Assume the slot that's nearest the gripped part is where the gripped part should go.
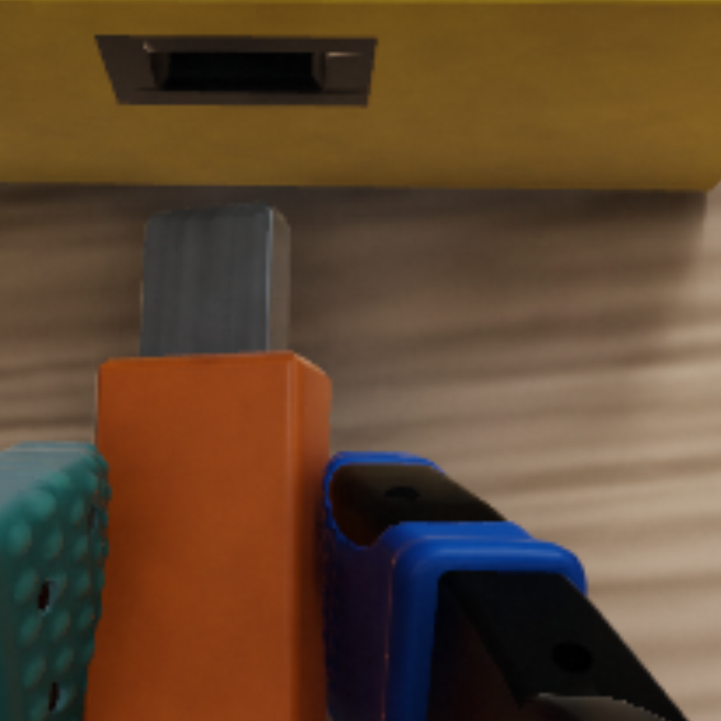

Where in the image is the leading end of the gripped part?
(217, 212)

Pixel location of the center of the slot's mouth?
(238, 72)

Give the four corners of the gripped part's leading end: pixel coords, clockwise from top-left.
(143, 209), (271, 197), (291, 215), (167, 225)

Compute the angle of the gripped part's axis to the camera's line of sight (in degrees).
73 deg

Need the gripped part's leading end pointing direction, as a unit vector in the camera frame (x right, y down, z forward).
[0.02, -0.99, 0.16]

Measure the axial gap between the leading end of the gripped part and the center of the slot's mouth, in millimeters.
11.8 mm

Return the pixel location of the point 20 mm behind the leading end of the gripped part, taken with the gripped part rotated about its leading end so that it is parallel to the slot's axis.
(211, 427)

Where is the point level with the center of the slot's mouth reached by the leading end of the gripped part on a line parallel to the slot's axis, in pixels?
(221, 90)

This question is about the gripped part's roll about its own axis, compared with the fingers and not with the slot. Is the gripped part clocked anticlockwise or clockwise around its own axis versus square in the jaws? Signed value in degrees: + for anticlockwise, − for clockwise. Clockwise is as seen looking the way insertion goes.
+18

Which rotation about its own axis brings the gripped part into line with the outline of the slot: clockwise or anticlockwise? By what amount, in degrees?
clockwise, 19 deg

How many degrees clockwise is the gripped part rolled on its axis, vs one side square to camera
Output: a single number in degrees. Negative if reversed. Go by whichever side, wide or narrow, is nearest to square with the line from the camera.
-22

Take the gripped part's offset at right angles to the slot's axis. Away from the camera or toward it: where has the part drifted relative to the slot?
Away from it

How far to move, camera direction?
4.1 mm toward the camera.
